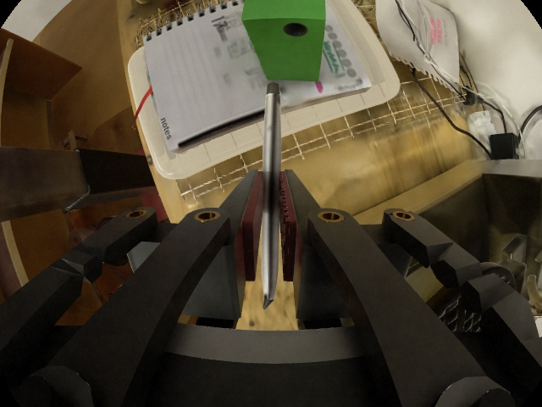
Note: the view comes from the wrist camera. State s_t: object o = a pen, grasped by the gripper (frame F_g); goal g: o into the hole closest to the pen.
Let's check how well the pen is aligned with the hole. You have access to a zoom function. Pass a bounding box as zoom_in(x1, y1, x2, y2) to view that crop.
zoom_in(180, 0, 350, 170)
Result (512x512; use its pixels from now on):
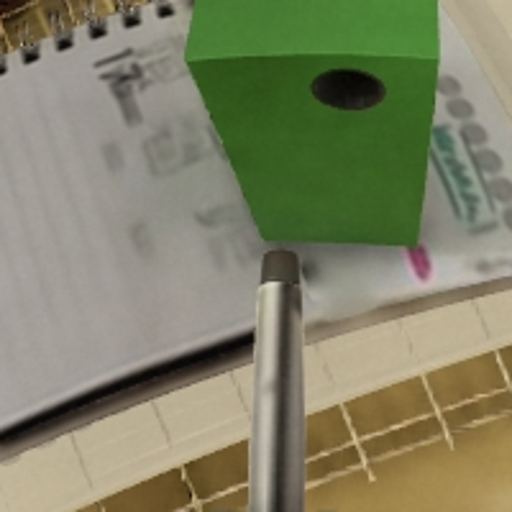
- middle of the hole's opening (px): [348, 90]
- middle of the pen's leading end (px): [280, 254]
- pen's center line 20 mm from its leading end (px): [279, 350]
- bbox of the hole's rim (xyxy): [315, 71, 381, 107]
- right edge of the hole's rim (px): [381, 93]
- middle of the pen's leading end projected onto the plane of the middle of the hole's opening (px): [293, 112]

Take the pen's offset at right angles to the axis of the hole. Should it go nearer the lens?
Yes

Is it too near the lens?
No

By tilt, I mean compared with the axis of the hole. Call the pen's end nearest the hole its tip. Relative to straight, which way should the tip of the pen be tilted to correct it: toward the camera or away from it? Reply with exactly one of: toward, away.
away

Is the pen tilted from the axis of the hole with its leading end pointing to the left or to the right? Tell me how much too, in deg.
left, 3 degrees

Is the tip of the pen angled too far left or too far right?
Too far left
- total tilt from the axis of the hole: 4 degrees
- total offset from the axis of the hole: 14.6 mm
